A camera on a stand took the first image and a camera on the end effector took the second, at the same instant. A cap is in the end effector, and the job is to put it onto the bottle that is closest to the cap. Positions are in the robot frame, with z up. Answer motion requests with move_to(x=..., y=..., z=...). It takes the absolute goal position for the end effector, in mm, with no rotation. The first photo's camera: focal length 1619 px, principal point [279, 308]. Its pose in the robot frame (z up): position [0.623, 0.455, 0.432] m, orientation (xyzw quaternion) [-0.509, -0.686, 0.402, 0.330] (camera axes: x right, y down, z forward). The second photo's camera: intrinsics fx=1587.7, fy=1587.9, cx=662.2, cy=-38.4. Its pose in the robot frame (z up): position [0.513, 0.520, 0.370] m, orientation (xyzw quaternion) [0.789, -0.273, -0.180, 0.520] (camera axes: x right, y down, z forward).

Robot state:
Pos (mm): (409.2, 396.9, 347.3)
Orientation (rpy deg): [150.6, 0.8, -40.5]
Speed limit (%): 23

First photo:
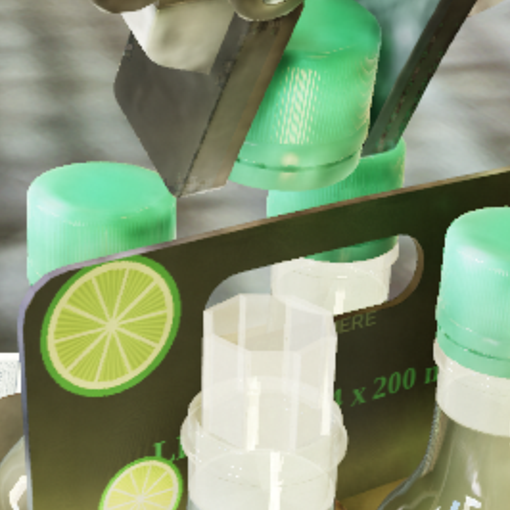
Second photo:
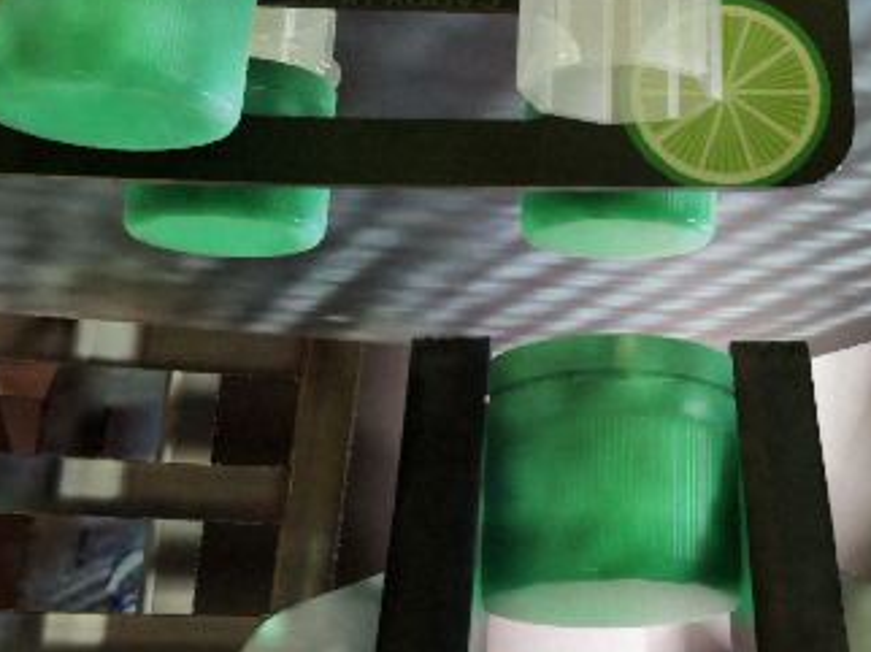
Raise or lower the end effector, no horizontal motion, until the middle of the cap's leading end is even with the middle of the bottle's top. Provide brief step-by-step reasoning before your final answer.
Now at (409.2, 396.9, 347.3)
Move by (0.0, 0.0, -27.9)
x: 409.2 + 0.0 = 409.2
y: 396.9 + 0.0 = 396.9
z: 347.3 - 27.9 = 319.4
Final answer: move_to(x=409.2, y=396.9, z=319.4)
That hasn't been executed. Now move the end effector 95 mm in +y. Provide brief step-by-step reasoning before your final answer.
Now at (409.2, 396.9, 347.3)
Move by (0.0, 95.0, 0.0)
x: 409.2 + 0.0 = 409.2
y: 396.9 + 95.0 = 491.9
z: 347.3 + 0.0 = 347.3
Final answer: move_to(x=409.2, y=491.9, z=347.3)
